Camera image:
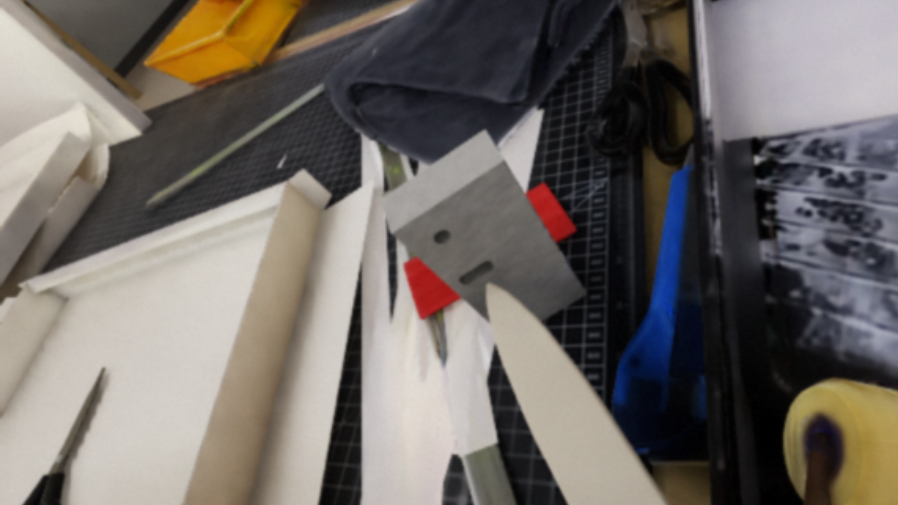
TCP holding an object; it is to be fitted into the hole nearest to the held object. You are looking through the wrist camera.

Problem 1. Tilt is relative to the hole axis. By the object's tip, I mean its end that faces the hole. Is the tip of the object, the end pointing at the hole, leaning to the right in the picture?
No
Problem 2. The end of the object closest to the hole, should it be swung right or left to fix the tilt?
It should be swung right.
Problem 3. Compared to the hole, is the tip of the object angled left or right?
Left.
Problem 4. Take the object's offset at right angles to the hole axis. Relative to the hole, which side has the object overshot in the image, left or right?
Right
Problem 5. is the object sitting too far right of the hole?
yes
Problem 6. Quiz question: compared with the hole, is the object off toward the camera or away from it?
Away from it
